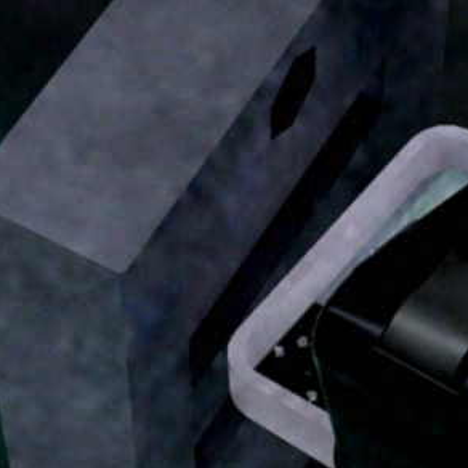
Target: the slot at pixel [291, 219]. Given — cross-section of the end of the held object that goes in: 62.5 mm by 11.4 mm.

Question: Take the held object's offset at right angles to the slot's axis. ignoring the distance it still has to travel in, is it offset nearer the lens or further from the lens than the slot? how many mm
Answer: nearer the lens, 14 mm

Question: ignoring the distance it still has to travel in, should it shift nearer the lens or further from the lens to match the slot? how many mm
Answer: further from the lens, 14 mm

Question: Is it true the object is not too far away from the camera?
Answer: Yes

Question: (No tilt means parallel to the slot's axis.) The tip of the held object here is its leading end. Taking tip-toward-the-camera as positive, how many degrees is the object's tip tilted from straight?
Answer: -7 degrees

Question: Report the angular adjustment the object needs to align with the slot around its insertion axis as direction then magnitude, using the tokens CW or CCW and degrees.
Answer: CCW 2

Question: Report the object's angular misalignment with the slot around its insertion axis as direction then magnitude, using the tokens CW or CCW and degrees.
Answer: CW 2

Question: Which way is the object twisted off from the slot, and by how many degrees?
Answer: Clockwise, 2°

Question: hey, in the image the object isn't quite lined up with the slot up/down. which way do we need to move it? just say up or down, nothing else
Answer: up

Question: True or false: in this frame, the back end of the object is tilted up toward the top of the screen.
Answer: False
